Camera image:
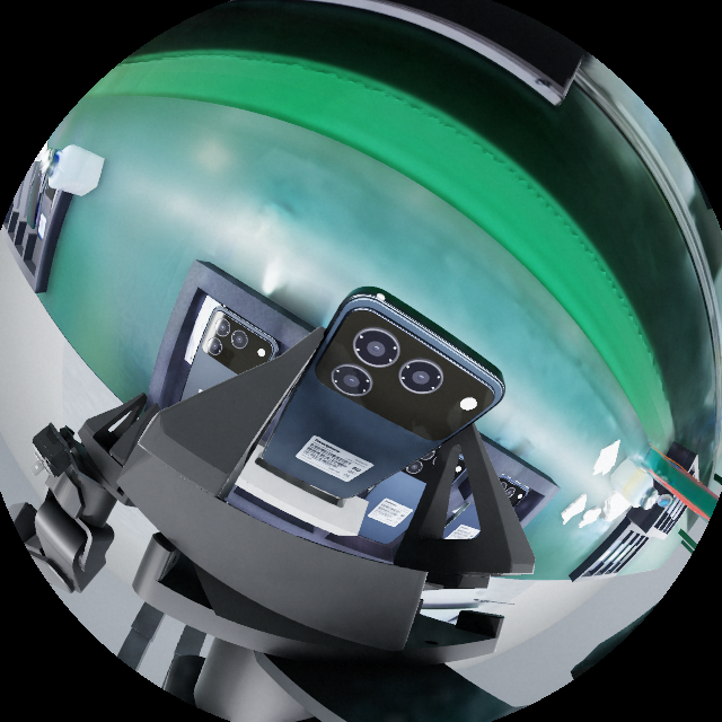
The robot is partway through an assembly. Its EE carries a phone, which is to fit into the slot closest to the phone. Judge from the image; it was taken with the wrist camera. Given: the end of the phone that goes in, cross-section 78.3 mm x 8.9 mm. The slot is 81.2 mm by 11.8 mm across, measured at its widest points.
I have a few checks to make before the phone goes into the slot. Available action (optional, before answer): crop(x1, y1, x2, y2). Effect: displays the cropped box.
crop(150, 290, 460, 600)
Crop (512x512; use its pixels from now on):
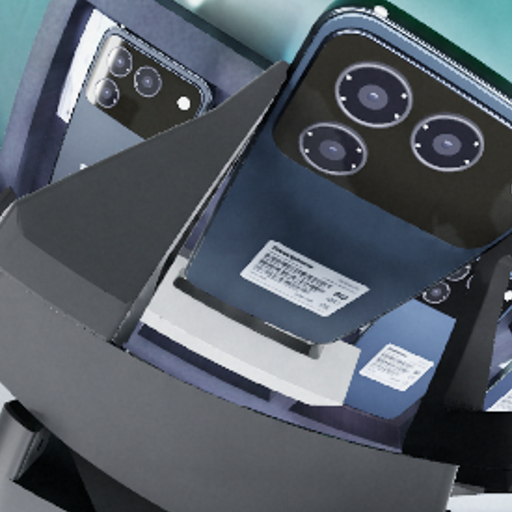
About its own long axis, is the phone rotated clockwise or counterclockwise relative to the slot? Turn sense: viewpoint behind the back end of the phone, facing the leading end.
counterclockwise
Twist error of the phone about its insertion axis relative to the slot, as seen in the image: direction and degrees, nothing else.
counterclockwise 2°
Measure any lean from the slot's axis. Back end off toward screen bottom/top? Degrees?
Toward screen top, 7°
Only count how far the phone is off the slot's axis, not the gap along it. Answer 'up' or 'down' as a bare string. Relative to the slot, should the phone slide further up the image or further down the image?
down
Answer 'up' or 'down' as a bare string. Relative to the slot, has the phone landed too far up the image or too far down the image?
up
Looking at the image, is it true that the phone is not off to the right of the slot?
No
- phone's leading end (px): (257, 310)
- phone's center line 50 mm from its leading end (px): (295, 274)
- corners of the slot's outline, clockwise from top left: (182, 265), (326, 341), (318, 361), (170, 285)
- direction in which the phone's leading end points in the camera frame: [-0.46, 0.63, 0.62]
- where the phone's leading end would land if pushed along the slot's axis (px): (255, 311)
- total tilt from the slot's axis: 7°
